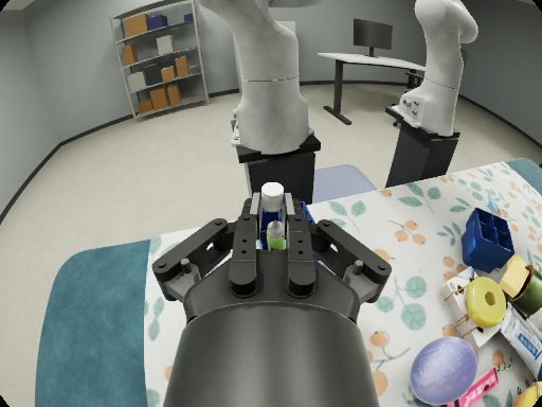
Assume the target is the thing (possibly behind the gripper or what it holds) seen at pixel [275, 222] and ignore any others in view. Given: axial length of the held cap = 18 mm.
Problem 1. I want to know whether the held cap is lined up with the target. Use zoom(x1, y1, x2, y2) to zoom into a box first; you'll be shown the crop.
zoom(220, 150, 330, 260)
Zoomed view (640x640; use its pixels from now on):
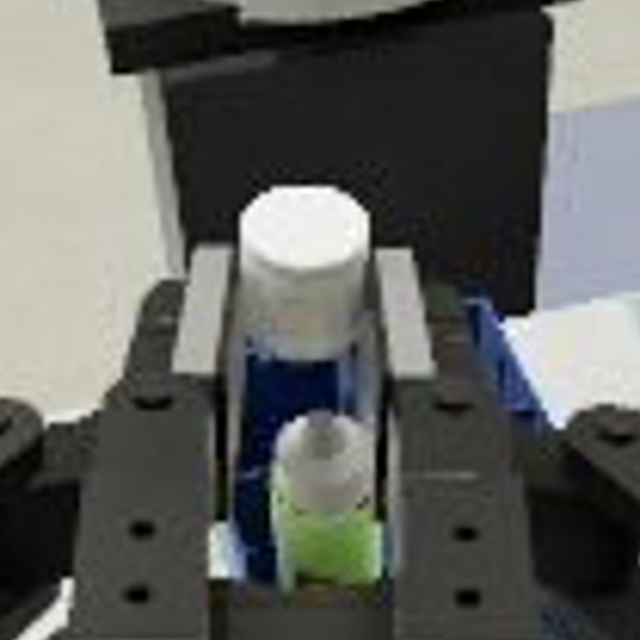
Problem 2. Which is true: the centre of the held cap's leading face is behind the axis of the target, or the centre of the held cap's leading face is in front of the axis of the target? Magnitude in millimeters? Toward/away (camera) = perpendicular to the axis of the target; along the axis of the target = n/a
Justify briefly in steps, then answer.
Bottom at (303, 319), target at (321, 419)
Gap along the axis ≈ 16.0 mm
Pushed straight on, it lands at (309, 396)
Its miss has a component of 23.7 px away from the viewer
Scale that way ≈ 4.72 px/mm
Offset = 23.7 / 4.72 = 5.0 mm
=> 5.0 mm behind
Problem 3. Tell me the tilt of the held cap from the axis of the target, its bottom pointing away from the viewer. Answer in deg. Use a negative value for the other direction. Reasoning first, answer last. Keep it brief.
Bottom at (303, 319)
10 mm back along its center line: (304, 268)
If it were straight, that would be at (299, 267)
The difference has a component of 1.2 px toward the viewer
At about 4.58 px/mm, that's 1.2 / 4.58 = 0.3 mm
Its tail end leans asin(0.3 / 10) = 2° that way, so its bottom points away from the viewer
=> 2
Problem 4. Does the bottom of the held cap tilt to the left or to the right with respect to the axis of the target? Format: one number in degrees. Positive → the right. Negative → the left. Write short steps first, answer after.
Bottom at (303, 319)
10 mm back along its center line: (304, 268)
If it were straight, that would be at (299, 267)
The difference has a component of 4.9 px to the right
At about 7.05 px/mm, that's 4.9 / 7.05 = 0.7 mm
Its tail end leans asin(0.7 / 10) = 4° that way, so its bottom points to the left
=> -4
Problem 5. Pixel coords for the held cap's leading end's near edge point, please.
(306, 363)
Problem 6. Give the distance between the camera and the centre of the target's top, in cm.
20.3 cm
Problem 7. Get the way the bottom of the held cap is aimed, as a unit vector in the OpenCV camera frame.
[-0.01, 0.73, 0.69]
